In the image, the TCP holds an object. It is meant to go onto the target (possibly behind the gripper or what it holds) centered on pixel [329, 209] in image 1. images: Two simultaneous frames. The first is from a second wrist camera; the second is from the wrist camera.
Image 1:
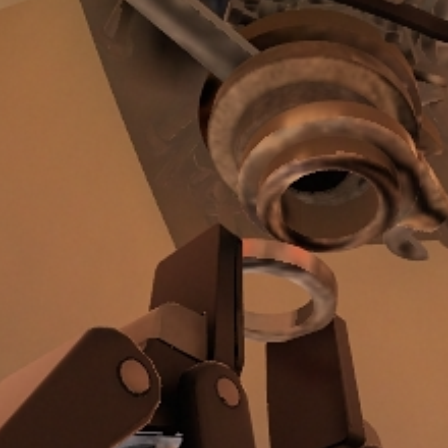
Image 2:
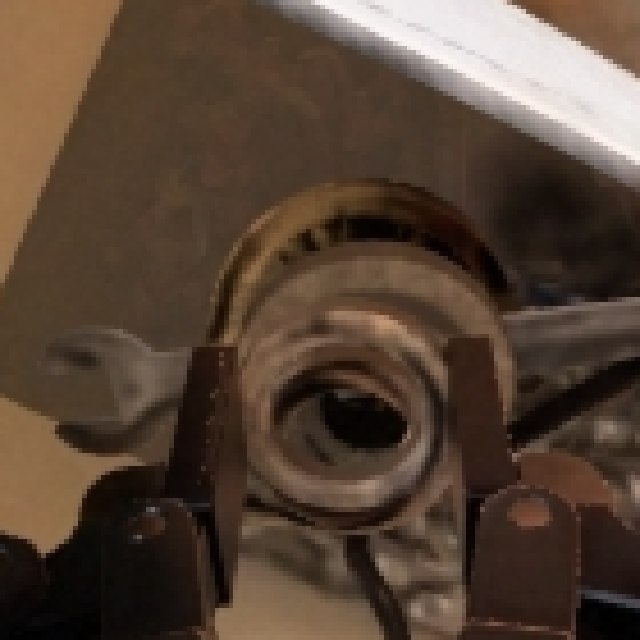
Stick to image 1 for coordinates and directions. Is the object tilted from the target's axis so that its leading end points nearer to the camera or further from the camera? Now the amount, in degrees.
Nearer, 1°
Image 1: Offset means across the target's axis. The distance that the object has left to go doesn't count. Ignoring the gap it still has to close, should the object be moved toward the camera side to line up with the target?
Yes
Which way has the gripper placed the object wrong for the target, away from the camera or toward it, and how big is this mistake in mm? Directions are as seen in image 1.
Away from the camera, 11.7 mm.
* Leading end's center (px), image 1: [262, 286]
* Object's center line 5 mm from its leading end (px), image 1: [260, 303]
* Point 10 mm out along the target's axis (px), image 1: [329, 240]
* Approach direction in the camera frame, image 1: [0.09, -0.57, 0.82]
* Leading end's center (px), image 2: [345, 400]
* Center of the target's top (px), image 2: [345, 450]
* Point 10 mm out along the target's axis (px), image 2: [345, 479]
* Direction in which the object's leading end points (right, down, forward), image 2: [0.05, -0.48, 0.88]
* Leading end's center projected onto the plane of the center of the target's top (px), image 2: [346, 358]
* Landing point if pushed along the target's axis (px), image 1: [268, 237]
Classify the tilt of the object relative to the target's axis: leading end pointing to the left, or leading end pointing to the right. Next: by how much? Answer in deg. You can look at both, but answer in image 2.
0°
